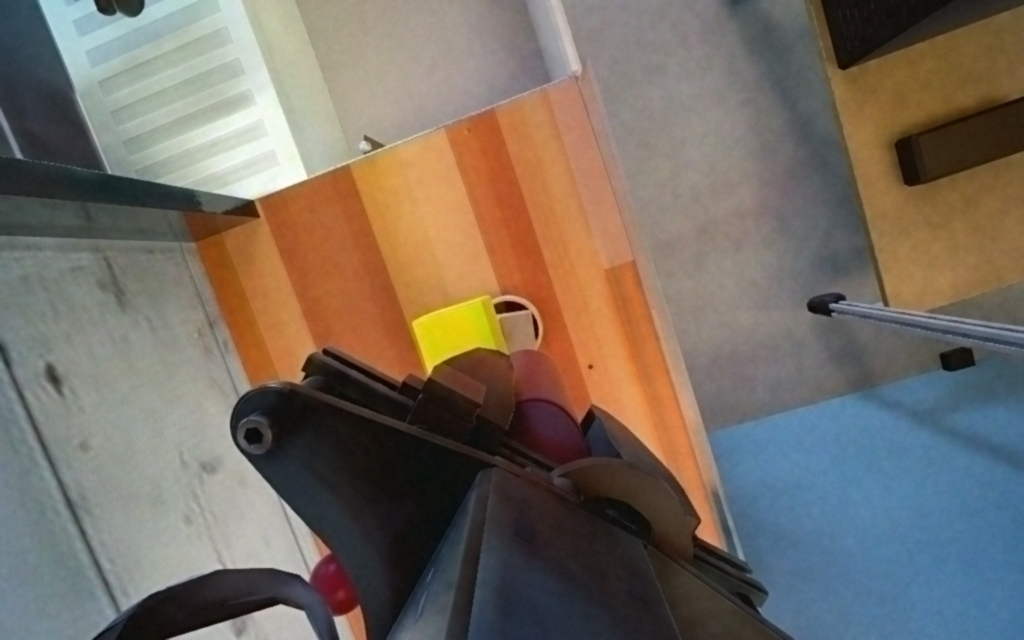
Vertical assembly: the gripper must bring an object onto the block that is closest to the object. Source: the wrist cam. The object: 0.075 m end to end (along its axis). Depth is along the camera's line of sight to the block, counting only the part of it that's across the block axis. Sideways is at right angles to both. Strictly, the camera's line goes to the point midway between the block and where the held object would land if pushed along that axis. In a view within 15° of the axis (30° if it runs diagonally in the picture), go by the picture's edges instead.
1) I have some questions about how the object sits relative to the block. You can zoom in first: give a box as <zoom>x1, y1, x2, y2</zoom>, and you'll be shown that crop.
<zoom>330, 220, 740, 630</zoom>
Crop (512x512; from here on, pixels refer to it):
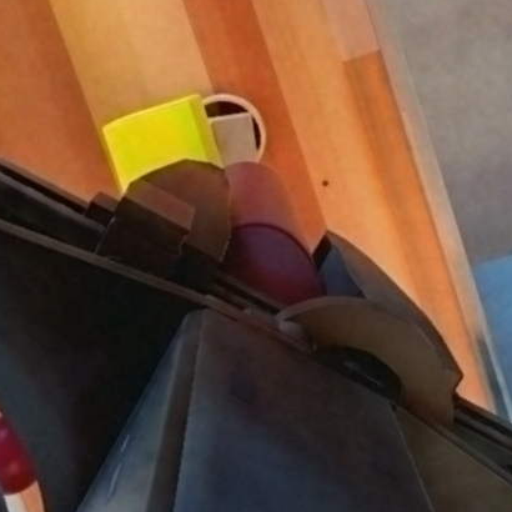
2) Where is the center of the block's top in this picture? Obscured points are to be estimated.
(174, 205)
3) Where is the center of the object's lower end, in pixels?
(246, 204)
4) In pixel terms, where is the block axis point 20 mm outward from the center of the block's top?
(162, 224)
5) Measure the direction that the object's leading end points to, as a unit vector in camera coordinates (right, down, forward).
[0.02, -0.13, 0.99]
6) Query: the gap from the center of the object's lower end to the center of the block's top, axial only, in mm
3 mm
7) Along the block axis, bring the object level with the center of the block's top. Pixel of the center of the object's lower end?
(246, 202)
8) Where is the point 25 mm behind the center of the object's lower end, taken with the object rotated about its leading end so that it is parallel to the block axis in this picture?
(242, 230)
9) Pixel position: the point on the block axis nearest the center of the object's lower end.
(172, 207)
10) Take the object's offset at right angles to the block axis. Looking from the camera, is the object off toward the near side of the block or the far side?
Near side
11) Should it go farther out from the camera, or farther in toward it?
Farther out from the camera, 10 mm.
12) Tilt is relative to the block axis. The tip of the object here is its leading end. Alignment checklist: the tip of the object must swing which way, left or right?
right
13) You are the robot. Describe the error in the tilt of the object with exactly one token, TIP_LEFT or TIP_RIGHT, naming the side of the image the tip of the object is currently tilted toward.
TIP_LEFT
